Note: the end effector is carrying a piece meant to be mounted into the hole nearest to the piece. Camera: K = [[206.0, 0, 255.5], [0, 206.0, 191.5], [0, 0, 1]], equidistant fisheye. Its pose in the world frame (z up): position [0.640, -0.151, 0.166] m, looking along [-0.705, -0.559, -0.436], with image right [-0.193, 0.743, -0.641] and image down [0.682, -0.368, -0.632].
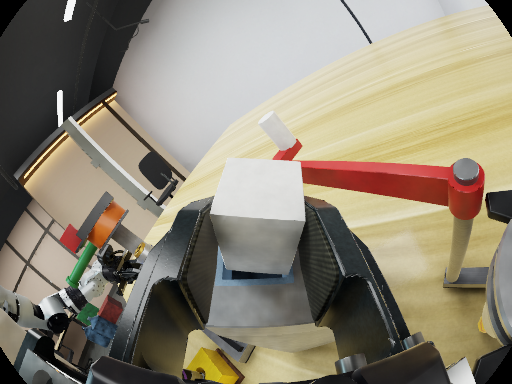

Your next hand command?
Swing the piece's back end 3° left and 2° to the far side, pivoting on its leading end. Twist it 7° counterclockwise, as seen from its back end. Shift the piece 3.7 mm left and 1.4 mm to the near side. Then guide it straight in.
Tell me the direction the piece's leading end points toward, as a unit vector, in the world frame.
[-0.02, -0.65, -0.76]
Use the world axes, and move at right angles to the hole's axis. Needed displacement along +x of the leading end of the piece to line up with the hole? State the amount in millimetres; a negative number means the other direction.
2.4
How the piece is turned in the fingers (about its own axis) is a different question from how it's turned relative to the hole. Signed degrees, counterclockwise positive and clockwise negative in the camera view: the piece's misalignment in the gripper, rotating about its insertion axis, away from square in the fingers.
-7°
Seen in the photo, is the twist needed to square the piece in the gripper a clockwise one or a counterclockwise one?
It's a counterclockwise twist.
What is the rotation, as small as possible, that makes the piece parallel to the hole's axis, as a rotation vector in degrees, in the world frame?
[3, -1, 1]
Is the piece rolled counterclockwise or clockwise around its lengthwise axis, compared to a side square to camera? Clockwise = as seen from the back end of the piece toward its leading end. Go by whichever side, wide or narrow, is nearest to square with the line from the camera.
clockwise
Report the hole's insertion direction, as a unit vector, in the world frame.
[0.00, -0.60, -0.80]
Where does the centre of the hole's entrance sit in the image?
(253, 251)
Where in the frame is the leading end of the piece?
(259, 246)
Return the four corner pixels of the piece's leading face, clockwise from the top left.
(235, 220), (289, 224), (288, 274), (226, 269)
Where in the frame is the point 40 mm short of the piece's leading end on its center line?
(260, 193)
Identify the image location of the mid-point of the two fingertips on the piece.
(256, 199)
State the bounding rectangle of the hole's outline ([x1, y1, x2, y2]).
[221, 226, 286, 279]
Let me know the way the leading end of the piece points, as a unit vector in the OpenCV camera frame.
[0.01, 0.70, 0.71]
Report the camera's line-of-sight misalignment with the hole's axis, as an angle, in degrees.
30°
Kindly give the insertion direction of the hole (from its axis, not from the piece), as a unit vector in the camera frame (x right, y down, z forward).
[0.06, 0.73, 0.68]
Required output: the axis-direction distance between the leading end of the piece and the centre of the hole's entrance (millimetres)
2.5 mm
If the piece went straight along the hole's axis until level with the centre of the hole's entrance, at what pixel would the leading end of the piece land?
(260, 248)
